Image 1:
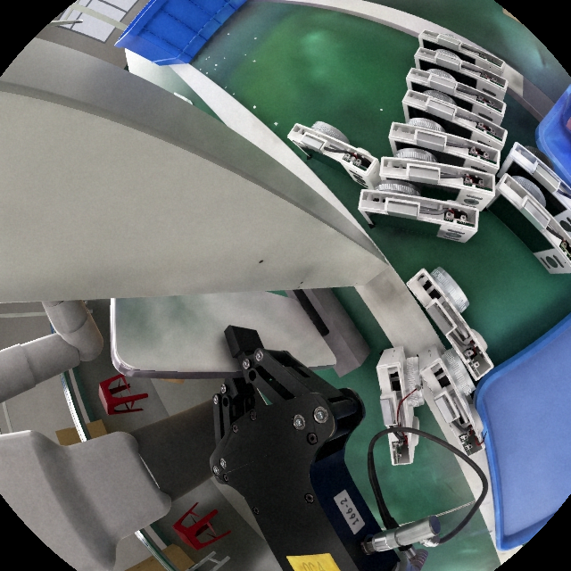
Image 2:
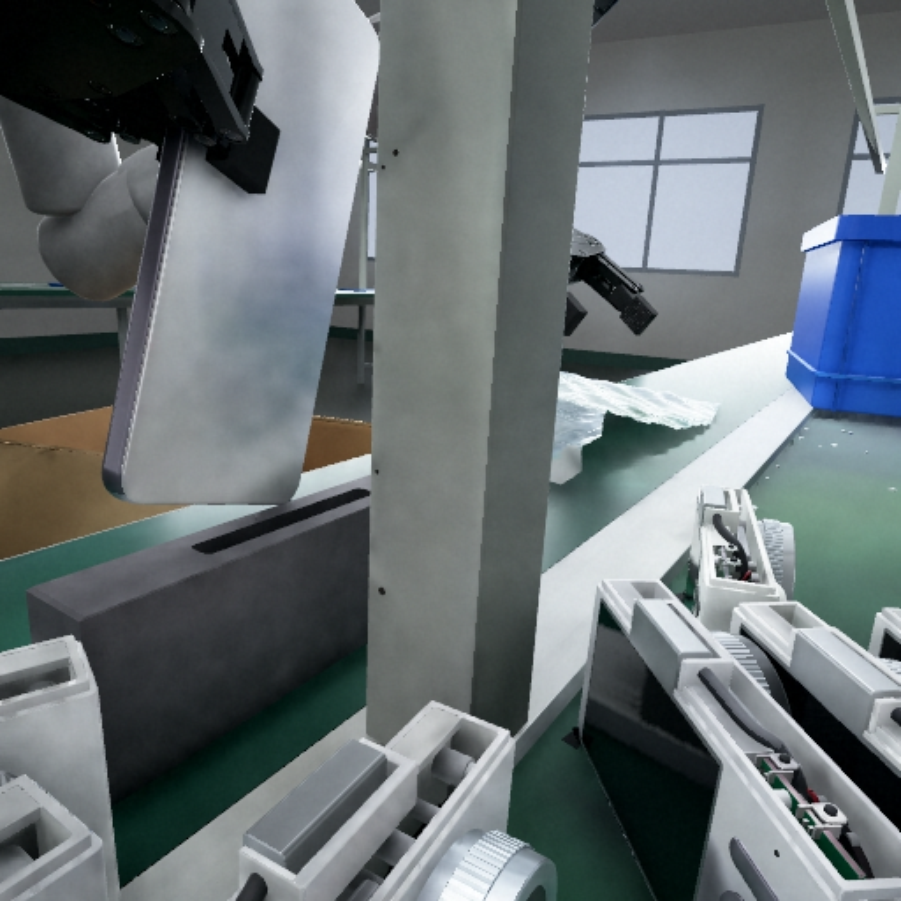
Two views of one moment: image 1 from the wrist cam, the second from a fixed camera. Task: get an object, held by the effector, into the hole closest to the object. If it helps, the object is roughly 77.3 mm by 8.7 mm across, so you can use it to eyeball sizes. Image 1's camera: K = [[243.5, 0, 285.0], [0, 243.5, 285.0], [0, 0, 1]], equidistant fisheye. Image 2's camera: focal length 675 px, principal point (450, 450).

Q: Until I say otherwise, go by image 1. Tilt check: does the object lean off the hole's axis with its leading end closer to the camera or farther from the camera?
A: Closer
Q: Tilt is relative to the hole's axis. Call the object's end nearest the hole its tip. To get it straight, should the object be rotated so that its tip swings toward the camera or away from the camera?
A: Away from the camera
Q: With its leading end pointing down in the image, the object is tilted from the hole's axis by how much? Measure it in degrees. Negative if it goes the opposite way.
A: +15
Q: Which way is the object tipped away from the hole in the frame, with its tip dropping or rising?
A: dropping
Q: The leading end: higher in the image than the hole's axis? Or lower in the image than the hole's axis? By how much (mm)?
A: 30.6 mm lower
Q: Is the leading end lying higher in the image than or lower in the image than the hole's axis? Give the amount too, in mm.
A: 30.6 mm lower
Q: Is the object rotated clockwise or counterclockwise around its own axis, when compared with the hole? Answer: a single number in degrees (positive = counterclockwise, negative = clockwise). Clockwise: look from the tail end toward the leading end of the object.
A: +9
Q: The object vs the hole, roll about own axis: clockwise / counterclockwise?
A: Counterclockwise
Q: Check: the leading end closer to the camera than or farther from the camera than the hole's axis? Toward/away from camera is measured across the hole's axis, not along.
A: Closer
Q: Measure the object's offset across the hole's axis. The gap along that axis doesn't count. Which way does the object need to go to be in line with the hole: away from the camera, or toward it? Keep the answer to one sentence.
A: It needs to go away from the camera.
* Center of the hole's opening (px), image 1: (305, 301)
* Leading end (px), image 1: (314, 332)
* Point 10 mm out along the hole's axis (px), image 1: (300, 302)
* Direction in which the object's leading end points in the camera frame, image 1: [0.65, 0.21, 0.73]
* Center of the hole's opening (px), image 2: (294, 516)
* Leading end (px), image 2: (211, 503)
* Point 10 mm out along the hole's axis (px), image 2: (294, 488)
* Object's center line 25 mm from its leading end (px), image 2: (226, 423)
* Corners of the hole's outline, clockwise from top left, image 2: (187, 546), (358, 487), (377, 492), (208, 555)
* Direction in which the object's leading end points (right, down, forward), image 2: [-0.18, 0.98, -0.01]
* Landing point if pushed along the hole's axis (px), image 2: (212, 540)
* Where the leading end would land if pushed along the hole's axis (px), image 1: (319, 330)
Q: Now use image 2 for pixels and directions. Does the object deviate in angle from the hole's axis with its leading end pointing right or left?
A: Left
